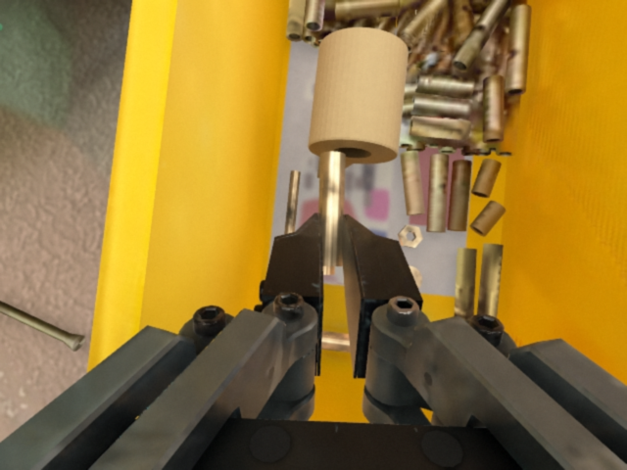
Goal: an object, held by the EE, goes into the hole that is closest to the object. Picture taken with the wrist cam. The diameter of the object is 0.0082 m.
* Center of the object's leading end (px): (332, 154)
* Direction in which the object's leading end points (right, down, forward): [0.03, -1.00, 0.06]
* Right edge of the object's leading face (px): (345, 154)
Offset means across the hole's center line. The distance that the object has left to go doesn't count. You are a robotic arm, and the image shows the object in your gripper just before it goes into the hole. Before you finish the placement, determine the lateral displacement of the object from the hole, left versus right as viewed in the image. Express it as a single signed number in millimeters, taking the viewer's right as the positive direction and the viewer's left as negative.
-6.5 mm
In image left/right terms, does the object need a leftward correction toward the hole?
No
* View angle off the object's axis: 75°
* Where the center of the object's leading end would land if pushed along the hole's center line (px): (333, 147)
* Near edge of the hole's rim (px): (353, 147)
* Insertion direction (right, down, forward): [0.11, -0.99, 0.05]
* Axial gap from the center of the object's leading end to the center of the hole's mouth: 0.24 cm
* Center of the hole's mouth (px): (352, 152)
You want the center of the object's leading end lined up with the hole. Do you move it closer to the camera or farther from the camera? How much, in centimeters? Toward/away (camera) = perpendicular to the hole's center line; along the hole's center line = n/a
Farther, 0.45 cm
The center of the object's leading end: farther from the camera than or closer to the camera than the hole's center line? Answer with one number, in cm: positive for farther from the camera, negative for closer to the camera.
-0.45
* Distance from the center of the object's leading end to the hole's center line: 0.79 cm
